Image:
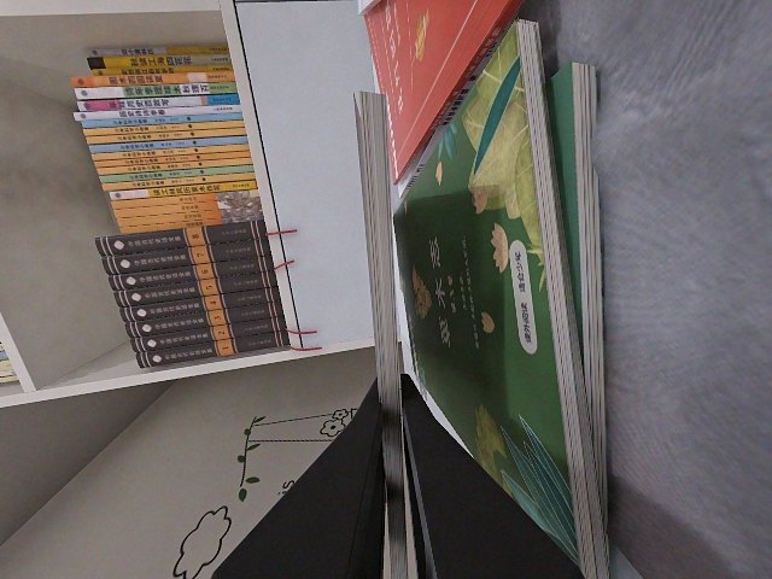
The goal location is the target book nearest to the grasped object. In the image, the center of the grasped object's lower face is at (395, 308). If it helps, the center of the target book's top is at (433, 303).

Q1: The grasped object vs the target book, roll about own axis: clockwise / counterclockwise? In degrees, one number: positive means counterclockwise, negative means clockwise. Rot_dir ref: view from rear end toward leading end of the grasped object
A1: -8
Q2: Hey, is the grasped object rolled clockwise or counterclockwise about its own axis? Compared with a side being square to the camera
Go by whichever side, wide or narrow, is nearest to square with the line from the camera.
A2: clockwise
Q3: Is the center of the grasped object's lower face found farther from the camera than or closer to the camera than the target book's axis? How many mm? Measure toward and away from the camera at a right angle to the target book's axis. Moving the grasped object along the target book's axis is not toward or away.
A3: Hard to tell from this view: somewhere between 1.0 mm closer and 12.0 mm farther. A closer look or another angle would help.
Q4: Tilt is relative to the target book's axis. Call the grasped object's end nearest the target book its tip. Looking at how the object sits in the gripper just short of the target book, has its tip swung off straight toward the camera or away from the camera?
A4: Its tip has swung 8° toward the camera.
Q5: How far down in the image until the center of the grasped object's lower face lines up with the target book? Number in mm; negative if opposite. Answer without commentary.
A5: 0.6
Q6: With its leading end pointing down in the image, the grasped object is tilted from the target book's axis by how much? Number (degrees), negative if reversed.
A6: 6
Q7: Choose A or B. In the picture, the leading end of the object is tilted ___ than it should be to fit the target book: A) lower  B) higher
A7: A
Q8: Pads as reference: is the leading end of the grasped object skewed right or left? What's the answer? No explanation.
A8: right
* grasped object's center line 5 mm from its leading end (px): (388, 308)
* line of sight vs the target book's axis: 74 degrees
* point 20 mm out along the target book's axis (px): (404, 307)
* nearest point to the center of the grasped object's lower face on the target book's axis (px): (397, 308)
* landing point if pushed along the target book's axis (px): (429, 302)
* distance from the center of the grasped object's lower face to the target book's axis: 8.9 mm
